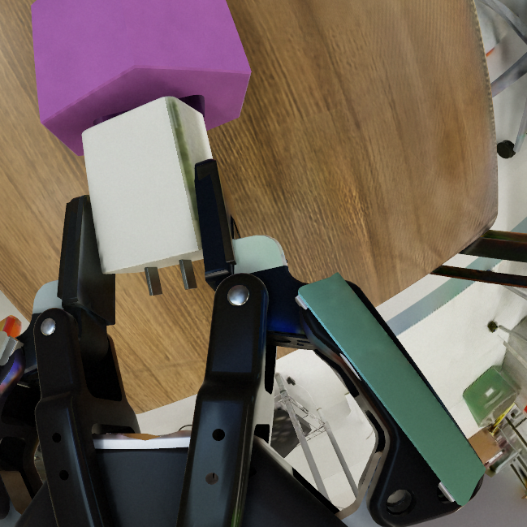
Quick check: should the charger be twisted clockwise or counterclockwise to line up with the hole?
clockwise
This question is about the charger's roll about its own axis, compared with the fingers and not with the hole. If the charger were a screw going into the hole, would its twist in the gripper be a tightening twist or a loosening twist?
It would be a loosening twist of 12 degrees.
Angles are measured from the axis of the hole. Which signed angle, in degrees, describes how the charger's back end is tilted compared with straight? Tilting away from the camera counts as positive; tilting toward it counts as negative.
-6°
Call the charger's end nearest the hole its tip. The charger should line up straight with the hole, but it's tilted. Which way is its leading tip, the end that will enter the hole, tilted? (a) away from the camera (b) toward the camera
a
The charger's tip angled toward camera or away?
away
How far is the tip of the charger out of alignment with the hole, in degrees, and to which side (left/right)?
2 degrees, right
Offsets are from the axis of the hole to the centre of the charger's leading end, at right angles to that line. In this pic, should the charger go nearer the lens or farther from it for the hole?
Farther
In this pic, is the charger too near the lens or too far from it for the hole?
Too near
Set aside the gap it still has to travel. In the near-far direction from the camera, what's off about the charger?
It's too near the camera.
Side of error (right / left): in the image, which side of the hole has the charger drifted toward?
Left
